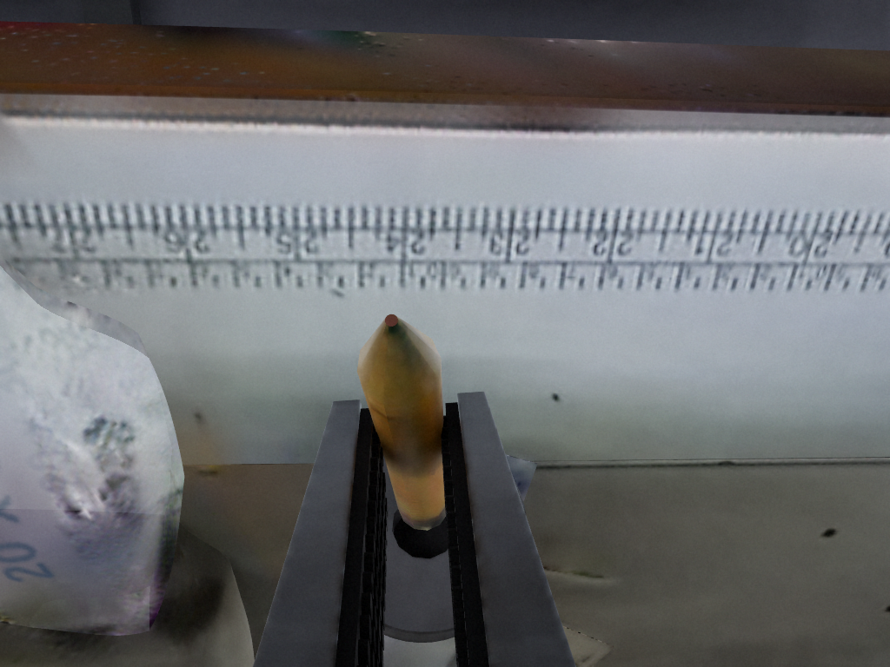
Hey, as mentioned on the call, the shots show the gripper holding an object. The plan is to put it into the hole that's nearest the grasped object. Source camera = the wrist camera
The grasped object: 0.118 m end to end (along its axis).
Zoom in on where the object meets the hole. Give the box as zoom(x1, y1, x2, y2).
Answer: zoom(330, 430, 500, 600)
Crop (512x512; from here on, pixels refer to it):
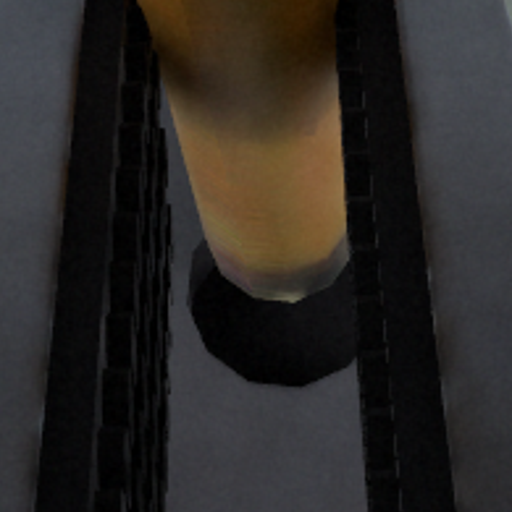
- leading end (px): (282, 227)
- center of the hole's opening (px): (285, 288)
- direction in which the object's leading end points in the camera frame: [0.01, 0.35, 0.94]
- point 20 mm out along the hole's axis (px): (293, 229)
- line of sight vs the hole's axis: 12 degrees
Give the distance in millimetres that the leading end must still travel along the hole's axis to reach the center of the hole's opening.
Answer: Hard to tell when looking along the axis: about 4 to 27 mm. A look from the side would settle it.
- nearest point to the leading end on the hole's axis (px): (289, 258)
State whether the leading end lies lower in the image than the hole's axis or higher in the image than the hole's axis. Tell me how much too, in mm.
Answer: 2.4 mm higher
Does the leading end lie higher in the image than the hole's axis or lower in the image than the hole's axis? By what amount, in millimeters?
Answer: 2.4 mm higher
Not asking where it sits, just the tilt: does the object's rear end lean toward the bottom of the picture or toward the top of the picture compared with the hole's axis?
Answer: down
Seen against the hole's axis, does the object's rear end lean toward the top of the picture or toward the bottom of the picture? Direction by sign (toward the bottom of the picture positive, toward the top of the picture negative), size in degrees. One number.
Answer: +4
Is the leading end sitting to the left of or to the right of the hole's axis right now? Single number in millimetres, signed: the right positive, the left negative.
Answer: -0.5
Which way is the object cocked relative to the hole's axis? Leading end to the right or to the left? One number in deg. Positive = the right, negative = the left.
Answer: +3
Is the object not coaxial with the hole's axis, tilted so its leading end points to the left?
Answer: no
